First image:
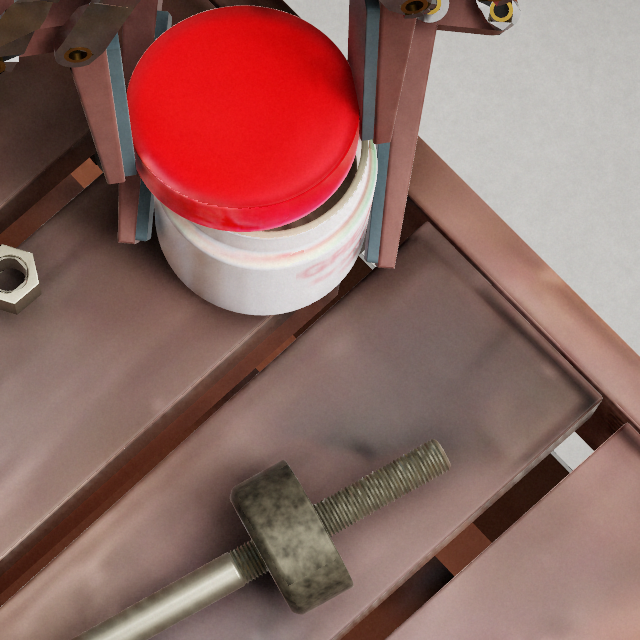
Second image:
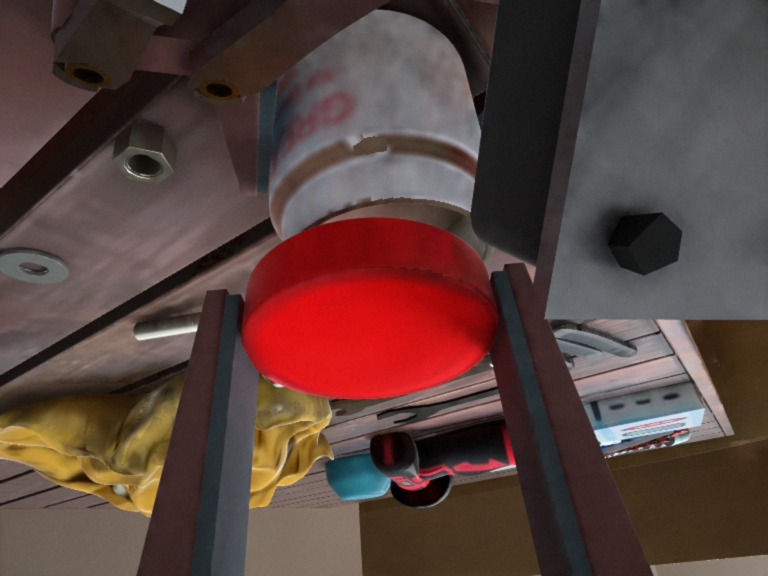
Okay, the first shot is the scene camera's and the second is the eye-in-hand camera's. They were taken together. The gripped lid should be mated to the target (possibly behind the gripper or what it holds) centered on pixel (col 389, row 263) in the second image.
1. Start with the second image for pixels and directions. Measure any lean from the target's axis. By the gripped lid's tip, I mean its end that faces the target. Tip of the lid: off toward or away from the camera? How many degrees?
Away, 9°
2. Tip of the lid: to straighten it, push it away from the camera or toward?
Toward
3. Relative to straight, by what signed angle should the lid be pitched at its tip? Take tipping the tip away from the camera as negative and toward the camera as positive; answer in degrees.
+9°
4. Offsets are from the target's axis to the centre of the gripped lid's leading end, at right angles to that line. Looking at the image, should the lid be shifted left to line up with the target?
No
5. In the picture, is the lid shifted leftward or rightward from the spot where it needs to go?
It's shifted leftward.
